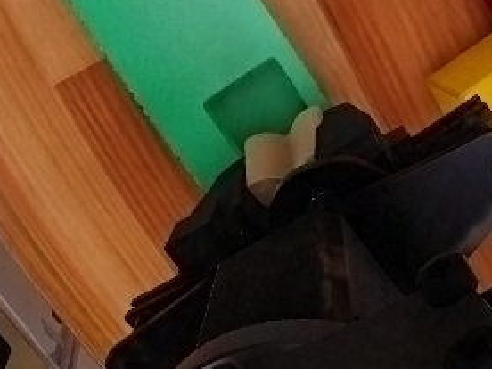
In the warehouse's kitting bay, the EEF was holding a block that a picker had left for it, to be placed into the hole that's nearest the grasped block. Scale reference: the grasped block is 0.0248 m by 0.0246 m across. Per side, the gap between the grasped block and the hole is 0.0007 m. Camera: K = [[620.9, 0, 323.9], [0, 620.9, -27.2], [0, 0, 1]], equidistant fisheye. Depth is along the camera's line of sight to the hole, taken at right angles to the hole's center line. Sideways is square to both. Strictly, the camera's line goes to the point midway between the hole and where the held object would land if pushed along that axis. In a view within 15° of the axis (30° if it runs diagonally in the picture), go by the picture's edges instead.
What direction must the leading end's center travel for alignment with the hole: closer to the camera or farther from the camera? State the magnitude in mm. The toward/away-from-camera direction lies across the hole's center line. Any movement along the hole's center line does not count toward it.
15 mm closer
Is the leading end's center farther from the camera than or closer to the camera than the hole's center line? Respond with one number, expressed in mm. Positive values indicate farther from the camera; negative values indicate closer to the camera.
15
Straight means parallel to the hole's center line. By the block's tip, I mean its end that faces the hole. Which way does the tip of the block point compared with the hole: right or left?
Right
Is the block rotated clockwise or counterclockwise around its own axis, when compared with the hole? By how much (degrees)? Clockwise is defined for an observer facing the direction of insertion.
3.9° clockwise
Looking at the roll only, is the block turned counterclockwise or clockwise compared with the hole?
Clockwise
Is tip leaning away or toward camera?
toward
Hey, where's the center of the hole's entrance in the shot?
(261, 114)
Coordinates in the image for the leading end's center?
(299, 153)
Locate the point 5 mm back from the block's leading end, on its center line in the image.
(300, 162)
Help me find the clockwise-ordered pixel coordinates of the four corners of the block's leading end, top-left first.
(242, 140), (317, 102), (354, 165), (282, 201)
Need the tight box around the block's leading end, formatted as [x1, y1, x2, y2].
[242, 102, 354, 201]
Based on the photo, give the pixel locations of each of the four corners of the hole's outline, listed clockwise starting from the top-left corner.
(200, 103), (273, 54), (320, 124), (250, 172)
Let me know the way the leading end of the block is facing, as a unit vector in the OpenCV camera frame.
[-0.14, -0.22, 0.97]
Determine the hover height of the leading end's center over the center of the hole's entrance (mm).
5
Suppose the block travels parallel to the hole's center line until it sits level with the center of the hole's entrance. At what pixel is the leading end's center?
(296, 148)
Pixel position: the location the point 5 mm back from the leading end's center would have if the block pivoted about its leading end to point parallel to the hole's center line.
(302, 159)
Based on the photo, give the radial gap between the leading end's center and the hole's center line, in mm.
15
